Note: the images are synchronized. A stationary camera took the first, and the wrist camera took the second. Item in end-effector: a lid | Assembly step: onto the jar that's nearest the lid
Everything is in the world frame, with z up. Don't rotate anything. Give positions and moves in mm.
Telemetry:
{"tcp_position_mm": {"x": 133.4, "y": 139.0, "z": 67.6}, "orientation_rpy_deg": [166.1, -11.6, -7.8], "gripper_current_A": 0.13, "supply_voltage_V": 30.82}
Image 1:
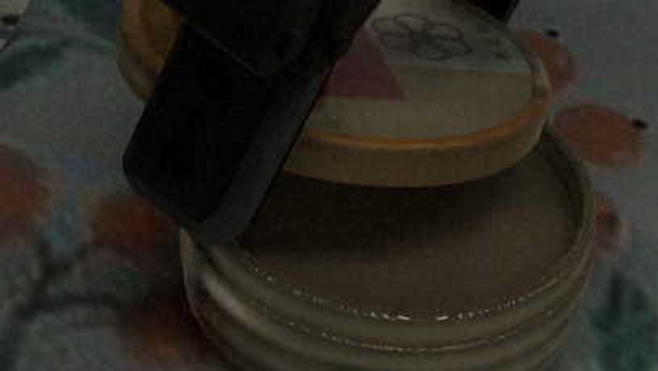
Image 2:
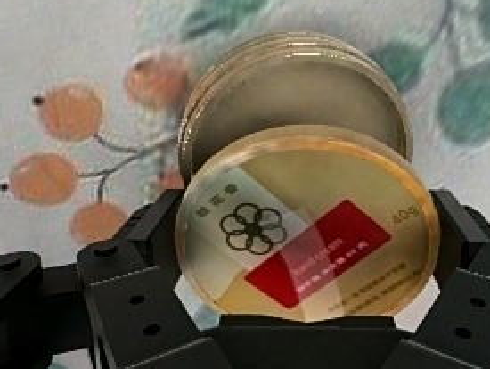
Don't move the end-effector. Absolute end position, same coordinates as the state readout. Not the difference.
{"x": 133.4, "y": 139.0, "z": 67.6}
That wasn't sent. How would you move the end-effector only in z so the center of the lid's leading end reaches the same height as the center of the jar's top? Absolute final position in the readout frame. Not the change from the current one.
{"x": 133.4, "y": 139.0, "z": 54.2}
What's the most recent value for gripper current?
0.13 A
